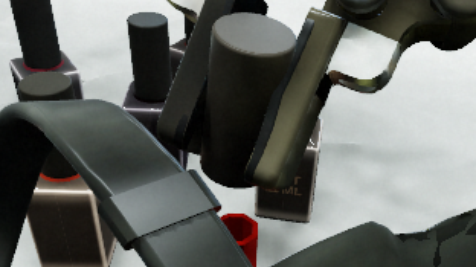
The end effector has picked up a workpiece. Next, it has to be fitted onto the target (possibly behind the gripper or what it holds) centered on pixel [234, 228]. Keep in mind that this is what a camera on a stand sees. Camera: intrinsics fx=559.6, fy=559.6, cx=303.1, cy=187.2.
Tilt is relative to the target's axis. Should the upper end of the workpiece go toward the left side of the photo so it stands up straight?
Yes
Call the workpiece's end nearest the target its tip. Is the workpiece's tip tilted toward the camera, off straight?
No.
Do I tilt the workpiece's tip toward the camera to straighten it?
Yes.
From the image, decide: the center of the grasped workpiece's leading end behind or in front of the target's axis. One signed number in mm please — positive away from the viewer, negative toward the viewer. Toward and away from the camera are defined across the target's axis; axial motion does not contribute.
-0.1
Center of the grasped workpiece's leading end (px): (235, 165)
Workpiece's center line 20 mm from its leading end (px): (246, 95)
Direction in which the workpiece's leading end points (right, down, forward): [-0.19, 0.72, 0.67]
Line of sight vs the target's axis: 47 deg
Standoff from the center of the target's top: 20.7 mm
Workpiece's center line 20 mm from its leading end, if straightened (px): (237, 90)
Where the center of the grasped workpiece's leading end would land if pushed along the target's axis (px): (234, 228)
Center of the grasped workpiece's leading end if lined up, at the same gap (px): (235, 164)
